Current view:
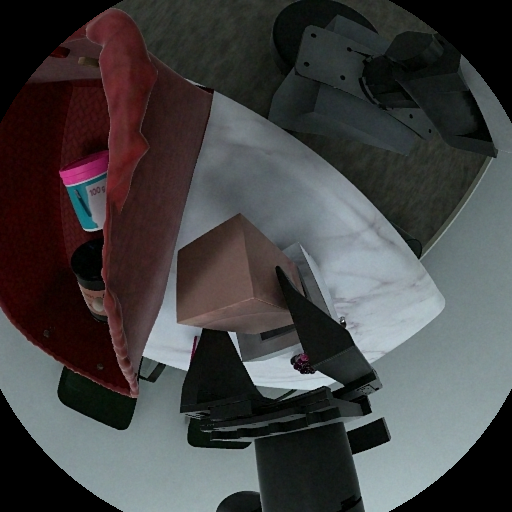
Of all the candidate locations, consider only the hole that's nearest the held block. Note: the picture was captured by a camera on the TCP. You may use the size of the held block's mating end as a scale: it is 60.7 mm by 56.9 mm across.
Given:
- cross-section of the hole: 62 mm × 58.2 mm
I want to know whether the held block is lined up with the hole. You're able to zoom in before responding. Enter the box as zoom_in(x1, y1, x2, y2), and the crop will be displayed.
zoom_in(200, 200, 360, 360)
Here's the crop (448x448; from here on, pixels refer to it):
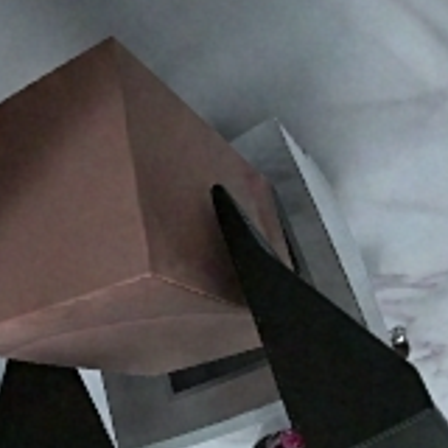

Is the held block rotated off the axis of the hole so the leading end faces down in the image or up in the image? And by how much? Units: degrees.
1° up

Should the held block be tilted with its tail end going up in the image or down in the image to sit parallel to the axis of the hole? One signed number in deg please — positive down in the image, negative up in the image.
-1

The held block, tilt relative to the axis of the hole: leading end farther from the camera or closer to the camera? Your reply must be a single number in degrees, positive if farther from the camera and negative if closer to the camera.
+1

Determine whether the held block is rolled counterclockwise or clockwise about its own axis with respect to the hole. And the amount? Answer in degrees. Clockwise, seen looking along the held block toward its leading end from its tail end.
6° clockwise

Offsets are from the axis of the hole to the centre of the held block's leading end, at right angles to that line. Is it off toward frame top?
Yes

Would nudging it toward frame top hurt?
Yes
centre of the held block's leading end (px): (211, 280)
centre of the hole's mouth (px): (223, 294)
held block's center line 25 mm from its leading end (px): (177, 266)
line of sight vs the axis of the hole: 28°
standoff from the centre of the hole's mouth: 11.8 mm
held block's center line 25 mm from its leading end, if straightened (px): (176, 263)
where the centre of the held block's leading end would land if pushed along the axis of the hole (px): (225, 287)
